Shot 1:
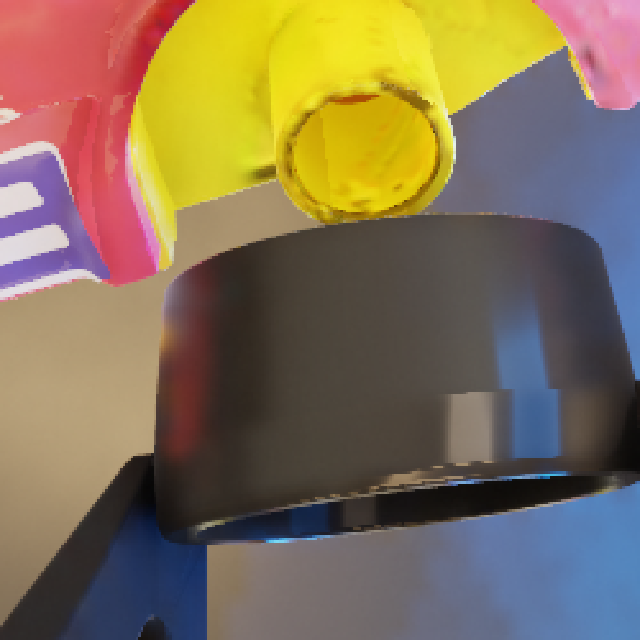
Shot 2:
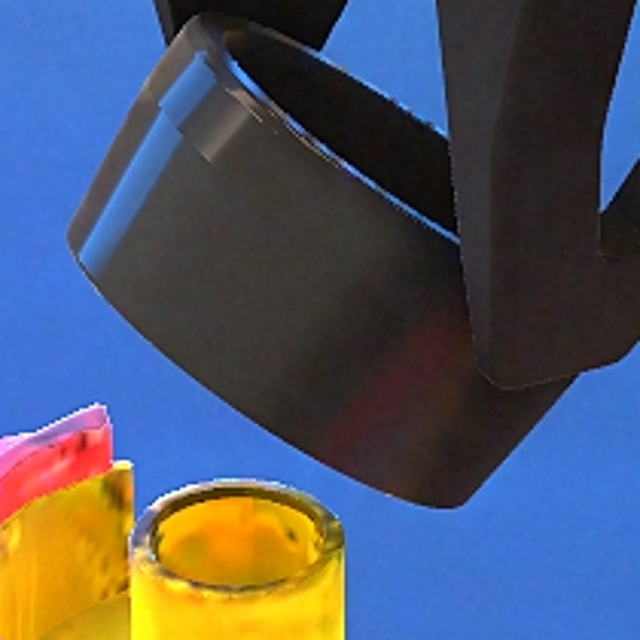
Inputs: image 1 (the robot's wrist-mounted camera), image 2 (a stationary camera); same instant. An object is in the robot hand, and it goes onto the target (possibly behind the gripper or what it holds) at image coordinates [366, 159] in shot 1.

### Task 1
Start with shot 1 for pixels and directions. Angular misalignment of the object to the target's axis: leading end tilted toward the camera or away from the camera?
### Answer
toward
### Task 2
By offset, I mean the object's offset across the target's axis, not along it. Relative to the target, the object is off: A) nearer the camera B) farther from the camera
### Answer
B
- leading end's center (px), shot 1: (386, 280)
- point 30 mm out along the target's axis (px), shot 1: (396, 332)
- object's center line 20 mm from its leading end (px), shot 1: (407, 479)
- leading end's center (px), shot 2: (267, 363)
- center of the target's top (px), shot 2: (236, 535)
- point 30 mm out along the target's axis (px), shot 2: (231, 255)
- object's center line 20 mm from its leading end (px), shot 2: (391, 185)
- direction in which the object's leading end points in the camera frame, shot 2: [-0.55, 0.80, 0.26]
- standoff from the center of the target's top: 17.7 mm
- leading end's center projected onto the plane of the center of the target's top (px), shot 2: (270, 525)
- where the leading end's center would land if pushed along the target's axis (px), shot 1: (370, 184)
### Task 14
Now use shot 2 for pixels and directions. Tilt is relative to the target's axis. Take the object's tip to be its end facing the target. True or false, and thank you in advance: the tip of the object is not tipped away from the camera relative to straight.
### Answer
True
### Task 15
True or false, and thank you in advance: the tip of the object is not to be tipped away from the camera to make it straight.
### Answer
False
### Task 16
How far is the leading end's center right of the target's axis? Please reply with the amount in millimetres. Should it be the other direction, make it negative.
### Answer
3.1
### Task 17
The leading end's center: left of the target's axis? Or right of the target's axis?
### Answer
right
